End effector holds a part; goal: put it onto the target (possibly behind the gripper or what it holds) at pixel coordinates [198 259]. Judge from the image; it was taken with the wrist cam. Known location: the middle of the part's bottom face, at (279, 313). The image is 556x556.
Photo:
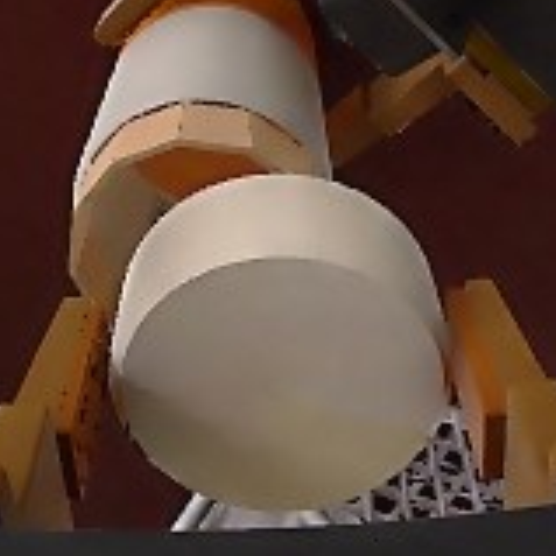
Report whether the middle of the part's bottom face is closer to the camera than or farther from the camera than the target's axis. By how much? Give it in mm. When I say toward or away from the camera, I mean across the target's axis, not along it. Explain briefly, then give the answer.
Leading end at (279, 313), target at (198, 259)
Gap along the axis ≈ 19.4 mm
Pushed straight on, it lands at (277, 257)
Its miss has a component of 5.6 px closer to the camera
Scale that way ≈ 4.82 px/mm
Offset = 5.6 / 4.82 = 1.2 mm
=> closer, 1.2 mm

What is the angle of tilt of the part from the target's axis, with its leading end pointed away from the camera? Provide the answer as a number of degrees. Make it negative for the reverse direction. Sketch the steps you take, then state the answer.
If it were straight, the part would be seen about 31° from end-on
It's seen about 32° from end-on
Its tail end leans 32 - 31 = 1° farther from the camera, so its leading end points closer to the camera
=> -1

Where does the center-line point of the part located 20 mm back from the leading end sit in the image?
(281, 382)

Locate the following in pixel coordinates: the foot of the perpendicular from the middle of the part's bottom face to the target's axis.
(193, 315)

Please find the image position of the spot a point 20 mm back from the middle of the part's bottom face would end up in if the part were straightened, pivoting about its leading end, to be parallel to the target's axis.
(281, 381)
